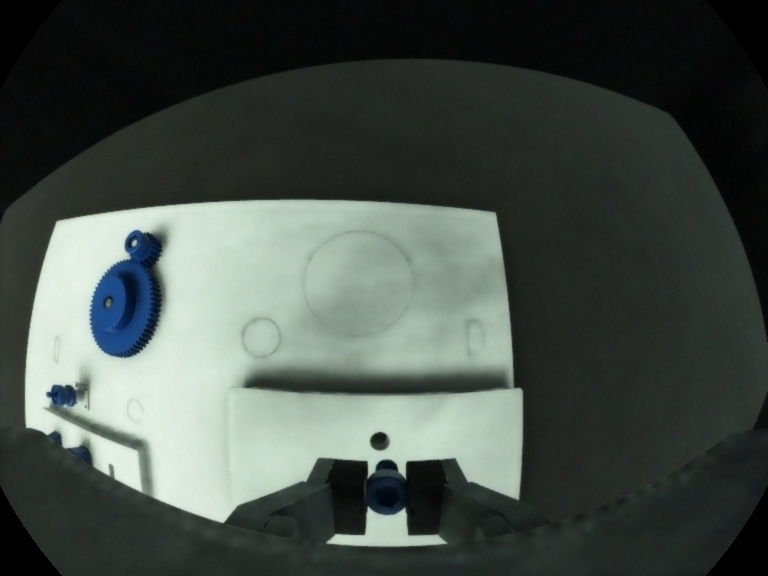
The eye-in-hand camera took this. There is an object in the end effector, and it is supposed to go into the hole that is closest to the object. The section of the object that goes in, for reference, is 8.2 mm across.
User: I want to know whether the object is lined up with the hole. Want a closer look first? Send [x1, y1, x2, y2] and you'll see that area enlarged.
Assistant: [330, 420, 430, 520]
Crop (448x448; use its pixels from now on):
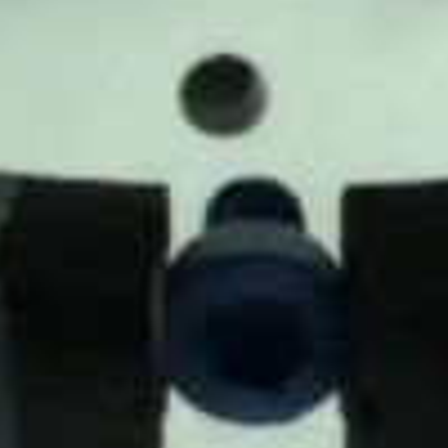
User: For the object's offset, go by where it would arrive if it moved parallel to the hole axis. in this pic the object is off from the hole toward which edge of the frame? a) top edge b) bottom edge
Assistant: b
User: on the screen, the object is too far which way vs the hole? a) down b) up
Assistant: a
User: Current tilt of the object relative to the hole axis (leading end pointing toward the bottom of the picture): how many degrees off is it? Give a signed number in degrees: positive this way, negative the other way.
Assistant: +1
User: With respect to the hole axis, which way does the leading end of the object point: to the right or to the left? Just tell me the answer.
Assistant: Right
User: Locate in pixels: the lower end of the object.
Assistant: (253, 219)
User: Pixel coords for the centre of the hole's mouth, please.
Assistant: (224, 95)
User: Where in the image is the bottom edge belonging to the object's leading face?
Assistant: (253, 265)
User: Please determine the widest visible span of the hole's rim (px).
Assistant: 87 px
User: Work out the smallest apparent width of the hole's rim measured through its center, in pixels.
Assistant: 81 px
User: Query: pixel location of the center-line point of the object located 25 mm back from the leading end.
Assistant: (251, 325)
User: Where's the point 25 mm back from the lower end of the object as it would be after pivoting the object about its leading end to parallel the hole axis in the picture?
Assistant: (293, 329)
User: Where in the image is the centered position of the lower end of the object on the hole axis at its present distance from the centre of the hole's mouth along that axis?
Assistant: (256, 174)
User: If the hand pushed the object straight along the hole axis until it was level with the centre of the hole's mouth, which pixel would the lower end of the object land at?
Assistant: (222, 131)
